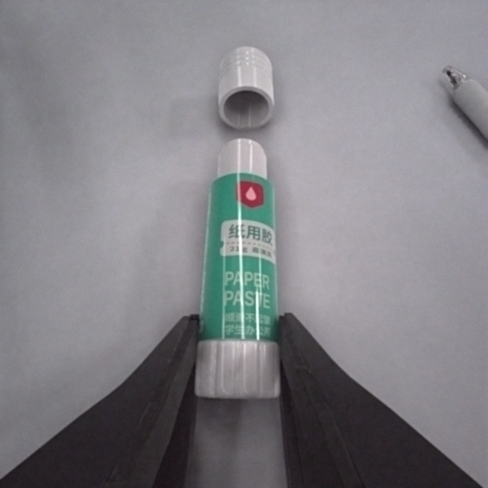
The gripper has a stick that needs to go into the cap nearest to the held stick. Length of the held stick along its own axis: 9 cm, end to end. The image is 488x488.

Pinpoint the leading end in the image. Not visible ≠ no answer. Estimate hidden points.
(242, 153)
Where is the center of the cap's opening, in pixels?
(246, 109)
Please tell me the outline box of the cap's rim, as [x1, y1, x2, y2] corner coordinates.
[223, 90, 269, 127]
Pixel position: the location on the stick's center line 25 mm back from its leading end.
(241, 205)
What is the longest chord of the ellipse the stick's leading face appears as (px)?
43
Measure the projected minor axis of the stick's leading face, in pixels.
29
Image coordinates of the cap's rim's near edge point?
(246, 90)
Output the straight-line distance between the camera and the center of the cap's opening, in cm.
15.1 cm
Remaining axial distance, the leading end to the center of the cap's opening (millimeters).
27 mm
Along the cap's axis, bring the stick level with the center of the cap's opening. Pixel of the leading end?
(242, 105)
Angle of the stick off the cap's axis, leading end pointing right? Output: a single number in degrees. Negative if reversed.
1
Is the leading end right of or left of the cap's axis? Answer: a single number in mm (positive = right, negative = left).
-2
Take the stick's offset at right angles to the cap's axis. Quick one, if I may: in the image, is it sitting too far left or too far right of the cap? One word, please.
left
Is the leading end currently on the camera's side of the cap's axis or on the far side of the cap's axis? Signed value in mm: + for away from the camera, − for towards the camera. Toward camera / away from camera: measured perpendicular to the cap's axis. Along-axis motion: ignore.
-3
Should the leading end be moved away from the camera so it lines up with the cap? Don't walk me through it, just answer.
yes
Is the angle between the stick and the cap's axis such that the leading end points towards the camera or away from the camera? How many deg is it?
1° away
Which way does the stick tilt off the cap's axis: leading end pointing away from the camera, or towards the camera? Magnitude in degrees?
1° away
